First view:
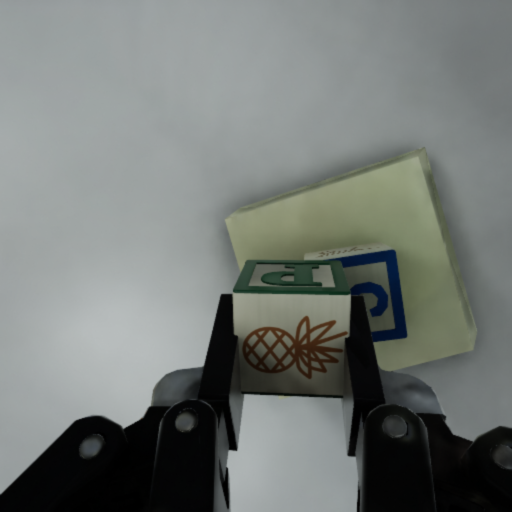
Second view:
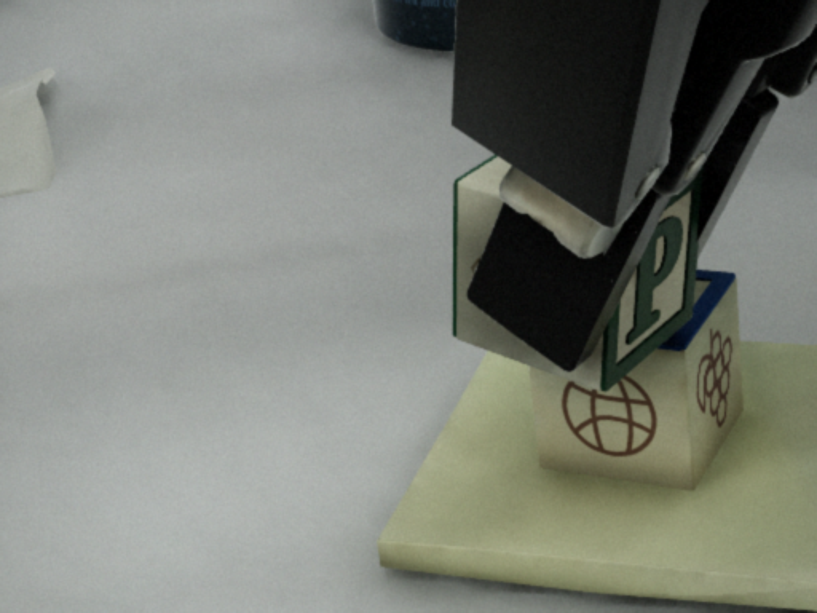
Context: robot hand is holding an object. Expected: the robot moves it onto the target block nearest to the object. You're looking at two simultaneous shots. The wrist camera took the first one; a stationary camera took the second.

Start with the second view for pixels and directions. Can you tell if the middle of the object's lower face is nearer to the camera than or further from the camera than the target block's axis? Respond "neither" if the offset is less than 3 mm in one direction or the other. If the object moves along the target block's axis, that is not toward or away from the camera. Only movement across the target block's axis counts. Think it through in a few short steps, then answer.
The second view: leading end at (573, 328), target block at (631, 300)
The first view: leading end at (292, 304), target block at (355, 300)
Let g be the gap along the axis, d the offset away from the second view's camera, and s the offset to the right in the second view
s ≈ -10.4 mm
In the second view it looks -3.9 mm out along the axis: 0.9 g + 0.44 d + 0.01 s = -3.9
In the first view it looks -18.3 mm across the axis (right is positive): 1.0 d + 0.08 s = -18.3
Solving: g = 4.3 mm, d = -17.5 mm
Answer: Nearer
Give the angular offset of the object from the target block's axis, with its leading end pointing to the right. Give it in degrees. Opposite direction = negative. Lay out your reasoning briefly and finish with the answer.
Leading end at (573, 328)
10 mm back along its center line: (575, 276)
If it were straight, that would be at (568, 275)
The difference has a component of 7.6 px to the right
At about 6.05 px/mm, that's 7.6 / 6.05 = 1.3 mm
Its back end leans asin(1.3 / 10) = 7° that way, so its leading end points to the left
Answer: -7
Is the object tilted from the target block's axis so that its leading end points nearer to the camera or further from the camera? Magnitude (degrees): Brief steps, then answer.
If it were straight, the object would be seen about 63° from end-on
It's seen about 59° from end-on
Its back end leans 63 - 59 = 4° nearer to the camera, so its leading end points further from the camera
Answer: Further, 4°
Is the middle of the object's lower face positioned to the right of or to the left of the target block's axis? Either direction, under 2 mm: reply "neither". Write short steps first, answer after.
Leading end at (573, 328), target block at (631, 300)
Gap along the axis ≈ 4.3 mm
Pushed straight on, it lands at (575, 351)
Its miss has a component of 60.3 px to the left
Scale that way ≈ 5.79 px/mm
Offset = 60.3 / 5.79 = 10.4 mm
Answer: Left
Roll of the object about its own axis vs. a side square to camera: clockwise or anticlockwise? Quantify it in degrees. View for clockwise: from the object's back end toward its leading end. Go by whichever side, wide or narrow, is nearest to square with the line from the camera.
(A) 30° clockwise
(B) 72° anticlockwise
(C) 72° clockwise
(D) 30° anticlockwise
A
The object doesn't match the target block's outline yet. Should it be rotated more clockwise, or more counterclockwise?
It should be rotated more counterclockwise.
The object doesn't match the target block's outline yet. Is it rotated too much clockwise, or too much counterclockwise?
It's rotated too much clockwise.
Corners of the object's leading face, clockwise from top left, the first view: (246, 259), (341, 260), (338, 347), (248, 344)
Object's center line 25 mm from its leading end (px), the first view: (291, 337)
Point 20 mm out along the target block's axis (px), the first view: (364, 315)
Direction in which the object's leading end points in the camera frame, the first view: [0.10, -0.25, 0.96]
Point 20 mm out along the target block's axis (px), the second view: (623, 197)
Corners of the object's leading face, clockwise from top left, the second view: (451, 339), (546, 269), (693, 318), (604, 395)
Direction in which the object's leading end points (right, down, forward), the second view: [0.01, 0.86, 0.50]
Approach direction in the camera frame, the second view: [0.13, 0.89, 0.43]
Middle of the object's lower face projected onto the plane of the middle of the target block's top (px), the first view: (293, 301)
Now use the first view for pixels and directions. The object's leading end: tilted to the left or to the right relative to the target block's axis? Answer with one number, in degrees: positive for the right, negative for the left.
-1
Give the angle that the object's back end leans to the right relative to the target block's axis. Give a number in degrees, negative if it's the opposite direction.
+1
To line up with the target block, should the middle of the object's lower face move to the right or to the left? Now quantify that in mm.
Right, 20.3 mm
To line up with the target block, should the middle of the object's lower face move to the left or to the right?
Right
